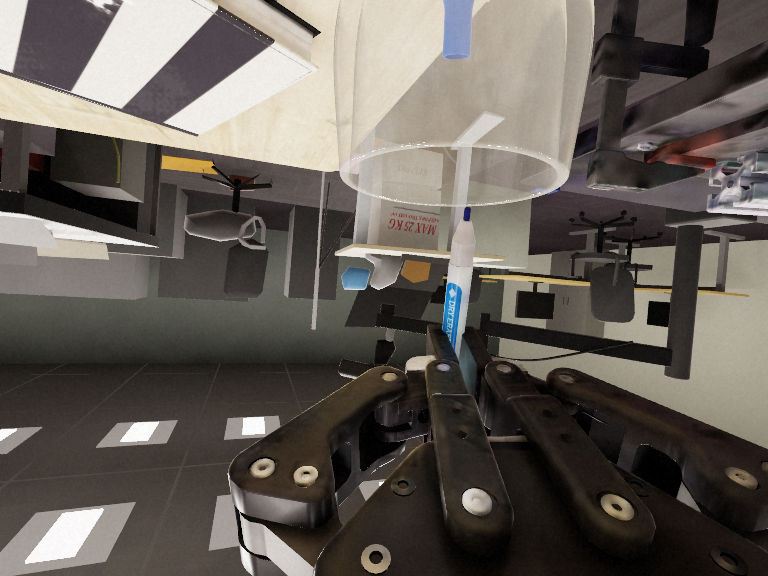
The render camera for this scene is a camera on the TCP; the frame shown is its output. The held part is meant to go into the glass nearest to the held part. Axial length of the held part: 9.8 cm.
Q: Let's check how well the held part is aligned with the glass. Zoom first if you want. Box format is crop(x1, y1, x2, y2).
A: crop(220, 10, 680, 470)
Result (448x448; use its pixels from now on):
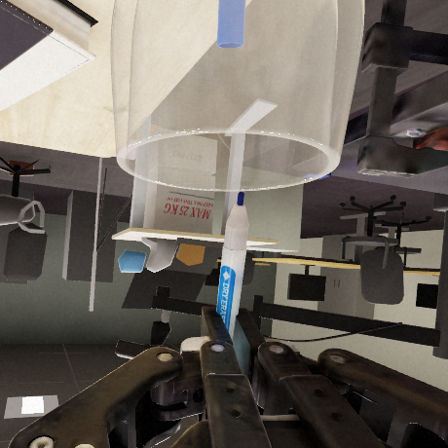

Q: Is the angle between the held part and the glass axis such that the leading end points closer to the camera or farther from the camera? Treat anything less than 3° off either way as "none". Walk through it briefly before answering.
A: If it were straight, the held part would be seen about 78° from end-on
It's seen about 104° from end-on
Its back end leans 104 - 78 = 26° farther from the camera, so its leading end points closer to the camera
Answer: Closer

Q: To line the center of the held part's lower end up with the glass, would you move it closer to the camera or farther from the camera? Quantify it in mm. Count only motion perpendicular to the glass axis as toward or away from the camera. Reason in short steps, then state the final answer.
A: Leading end at [241, 191], glass at [222, 169]
Gap along the axis ≈ 7.4 mm
Pushed straight in, it lands at [242, 171]
Its miss has a component of 2.3 px farther from the camera
Scale that way ≈ 0.72 px/mm
Offset = 2.3 / 0.72 = 3.2 mm
Answer: 3.2 mm closer

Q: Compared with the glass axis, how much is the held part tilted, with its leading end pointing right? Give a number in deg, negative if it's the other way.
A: +3
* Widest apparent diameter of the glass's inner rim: 202 px
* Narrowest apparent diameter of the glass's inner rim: 56 px
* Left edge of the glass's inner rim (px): [128, 168]
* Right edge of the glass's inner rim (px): [325, 170]
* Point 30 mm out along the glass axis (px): [217, 250]
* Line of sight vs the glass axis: 75°
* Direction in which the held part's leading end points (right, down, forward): [0.01, -0.89, -0.45]
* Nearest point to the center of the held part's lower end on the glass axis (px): [221, 189]
